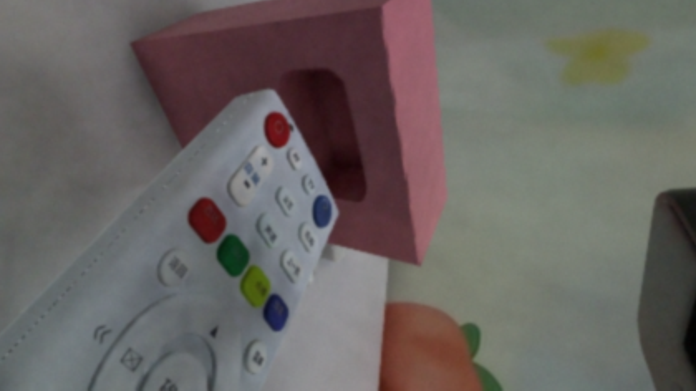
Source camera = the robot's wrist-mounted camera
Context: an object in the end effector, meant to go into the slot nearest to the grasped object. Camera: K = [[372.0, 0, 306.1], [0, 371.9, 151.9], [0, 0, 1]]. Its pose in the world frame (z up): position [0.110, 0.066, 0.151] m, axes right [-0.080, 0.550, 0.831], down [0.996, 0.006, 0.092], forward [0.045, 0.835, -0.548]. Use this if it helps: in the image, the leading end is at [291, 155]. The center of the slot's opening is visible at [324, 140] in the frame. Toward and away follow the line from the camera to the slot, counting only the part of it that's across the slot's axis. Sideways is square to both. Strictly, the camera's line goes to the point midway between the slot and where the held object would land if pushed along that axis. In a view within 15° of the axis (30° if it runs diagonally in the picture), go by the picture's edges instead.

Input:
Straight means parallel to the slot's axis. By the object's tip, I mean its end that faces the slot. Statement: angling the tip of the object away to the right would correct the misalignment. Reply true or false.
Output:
true
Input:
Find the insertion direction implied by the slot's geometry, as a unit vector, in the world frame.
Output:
[-0.56, 0.83, 0.00]
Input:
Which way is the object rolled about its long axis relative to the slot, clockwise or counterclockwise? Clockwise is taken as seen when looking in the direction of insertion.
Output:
counterclockwise
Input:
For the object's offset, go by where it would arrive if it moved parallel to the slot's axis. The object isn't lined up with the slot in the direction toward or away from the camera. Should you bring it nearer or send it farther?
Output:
Farther
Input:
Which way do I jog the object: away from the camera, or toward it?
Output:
away
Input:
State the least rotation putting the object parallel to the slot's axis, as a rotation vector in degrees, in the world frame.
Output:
[5, 3, -4]
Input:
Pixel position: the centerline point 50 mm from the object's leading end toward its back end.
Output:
[199, 295]
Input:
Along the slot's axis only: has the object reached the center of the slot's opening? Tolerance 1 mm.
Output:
no
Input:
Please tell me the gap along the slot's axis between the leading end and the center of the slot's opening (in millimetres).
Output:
16.0 mm
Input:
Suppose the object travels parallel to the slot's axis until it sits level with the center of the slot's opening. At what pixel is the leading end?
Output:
[316, 129]
